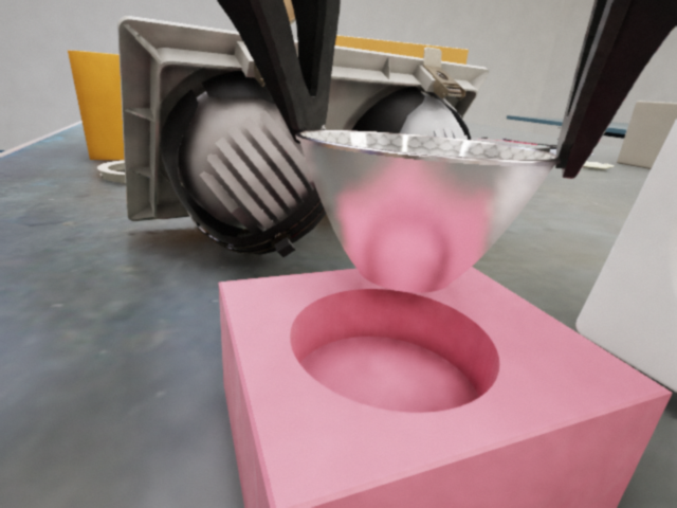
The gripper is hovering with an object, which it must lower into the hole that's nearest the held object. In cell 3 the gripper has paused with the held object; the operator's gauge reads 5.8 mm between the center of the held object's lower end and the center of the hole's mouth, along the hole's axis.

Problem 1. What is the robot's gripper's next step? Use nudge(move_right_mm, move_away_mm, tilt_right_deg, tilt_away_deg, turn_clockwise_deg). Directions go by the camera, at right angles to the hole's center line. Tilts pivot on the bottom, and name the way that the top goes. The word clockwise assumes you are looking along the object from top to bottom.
nudge(-0.7, -29.2, 0, -2, 0)
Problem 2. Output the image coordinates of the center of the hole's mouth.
[392, 336]
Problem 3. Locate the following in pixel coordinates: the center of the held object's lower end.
[403, 272]
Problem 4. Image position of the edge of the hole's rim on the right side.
[498, 354]
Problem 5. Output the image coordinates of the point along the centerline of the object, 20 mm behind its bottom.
[412, 212]
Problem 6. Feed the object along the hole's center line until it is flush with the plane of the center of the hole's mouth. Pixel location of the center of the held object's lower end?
[401, 288]
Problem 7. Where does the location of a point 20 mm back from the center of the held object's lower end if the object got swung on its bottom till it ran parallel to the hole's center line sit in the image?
[412, 213]
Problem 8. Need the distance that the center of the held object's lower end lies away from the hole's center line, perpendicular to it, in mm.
29.2
